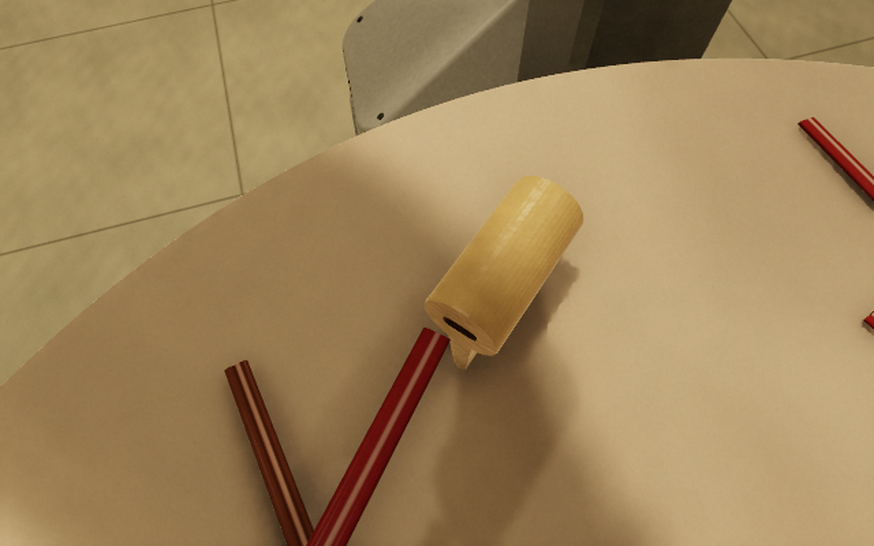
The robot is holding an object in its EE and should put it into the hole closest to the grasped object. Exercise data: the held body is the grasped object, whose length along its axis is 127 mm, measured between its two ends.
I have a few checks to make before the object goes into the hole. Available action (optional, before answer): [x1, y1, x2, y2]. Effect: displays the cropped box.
[310, 280, 500, 470]
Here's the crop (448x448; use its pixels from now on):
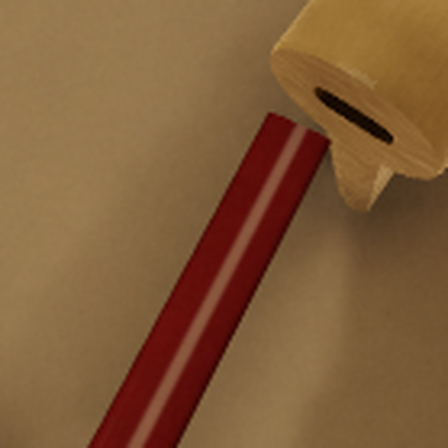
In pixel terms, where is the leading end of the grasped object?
(299, 127)
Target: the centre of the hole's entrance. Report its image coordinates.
(353, 115)
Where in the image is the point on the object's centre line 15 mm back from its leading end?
(217, 285)
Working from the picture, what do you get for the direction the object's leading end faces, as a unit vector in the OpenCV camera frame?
[0.44, -0.79, 0.43]
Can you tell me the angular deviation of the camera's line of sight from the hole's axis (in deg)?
73 degrees
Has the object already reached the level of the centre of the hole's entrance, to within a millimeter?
No
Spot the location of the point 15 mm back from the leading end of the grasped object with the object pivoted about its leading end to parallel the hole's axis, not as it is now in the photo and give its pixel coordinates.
(193, 272)
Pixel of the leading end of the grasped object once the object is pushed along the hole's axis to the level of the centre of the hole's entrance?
(327, 88)
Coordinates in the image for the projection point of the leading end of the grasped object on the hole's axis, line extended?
(325, 154)
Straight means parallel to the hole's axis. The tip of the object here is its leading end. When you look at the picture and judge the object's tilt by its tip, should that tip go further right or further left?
The tip should go further right.
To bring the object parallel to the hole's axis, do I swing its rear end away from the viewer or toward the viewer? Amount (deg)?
Away, 4 degrees
